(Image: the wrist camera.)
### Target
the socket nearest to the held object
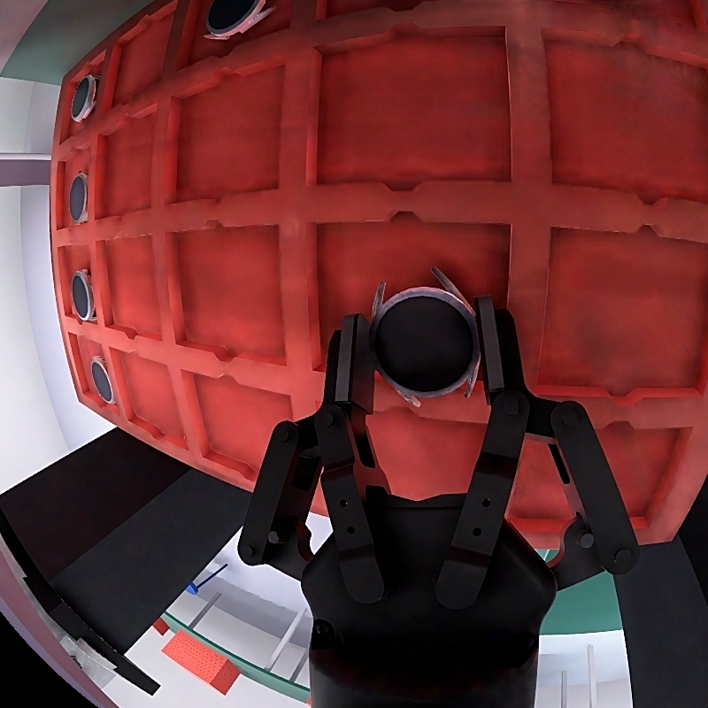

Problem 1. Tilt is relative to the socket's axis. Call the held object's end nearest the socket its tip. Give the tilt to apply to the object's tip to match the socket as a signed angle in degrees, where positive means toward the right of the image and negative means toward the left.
+3.1°
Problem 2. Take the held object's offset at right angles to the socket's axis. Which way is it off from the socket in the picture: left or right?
Right
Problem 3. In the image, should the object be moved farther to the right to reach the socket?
No
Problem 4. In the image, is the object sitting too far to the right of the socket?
Yes
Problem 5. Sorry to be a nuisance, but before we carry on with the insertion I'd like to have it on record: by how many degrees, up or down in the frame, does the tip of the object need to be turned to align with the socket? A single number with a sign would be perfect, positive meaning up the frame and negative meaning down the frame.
+3.4°
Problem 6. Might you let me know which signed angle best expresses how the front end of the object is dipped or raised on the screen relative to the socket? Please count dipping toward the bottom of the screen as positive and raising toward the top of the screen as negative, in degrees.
+3.4°
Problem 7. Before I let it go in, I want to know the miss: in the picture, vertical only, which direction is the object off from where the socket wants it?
Down
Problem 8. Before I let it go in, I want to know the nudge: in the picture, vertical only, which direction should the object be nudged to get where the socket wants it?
Up
